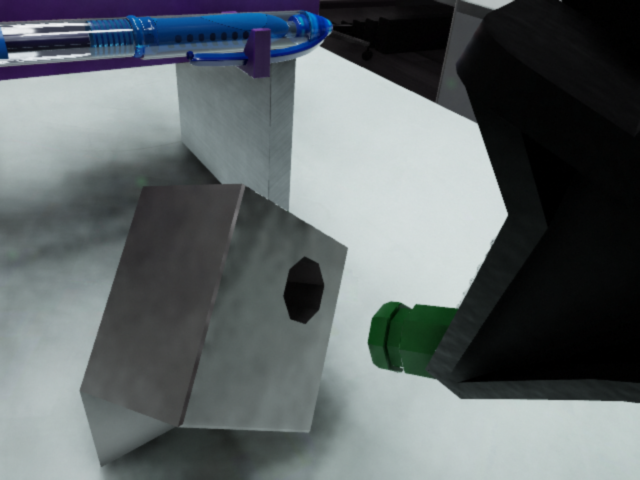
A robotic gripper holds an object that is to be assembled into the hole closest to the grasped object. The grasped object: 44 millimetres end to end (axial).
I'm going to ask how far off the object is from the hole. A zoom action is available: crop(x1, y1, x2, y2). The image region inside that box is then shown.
crop(240, 200, 480, 440)
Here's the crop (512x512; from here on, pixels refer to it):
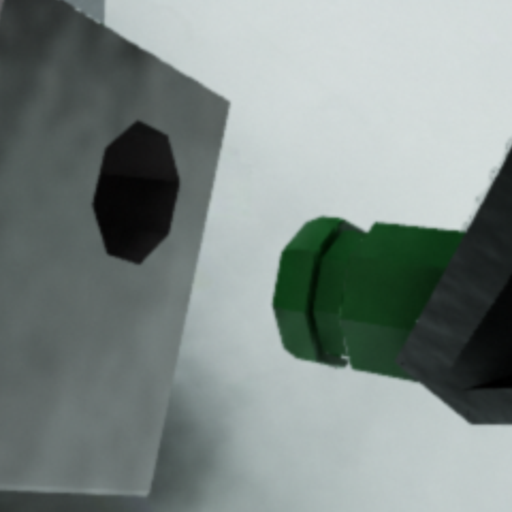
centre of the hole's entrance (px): (138, 192)
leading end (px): (304, 288)
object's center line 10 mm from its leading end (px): (380, 300)
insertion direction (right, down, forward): [-0.82, -0.04, 0.57]
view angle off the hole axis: 53.7°
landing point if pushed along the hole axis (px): (140, 261)
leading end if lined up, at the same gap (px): (303, 212)
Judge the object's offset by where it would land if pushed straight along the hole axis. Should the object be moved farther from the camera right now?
No
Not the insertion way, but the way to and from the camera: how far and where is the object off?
2.7 mm too far from the camera
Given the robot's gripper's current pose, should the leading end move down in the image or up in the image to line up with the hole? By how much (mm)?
9.0 mm up
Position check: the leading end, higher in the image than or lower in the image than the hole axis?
lower
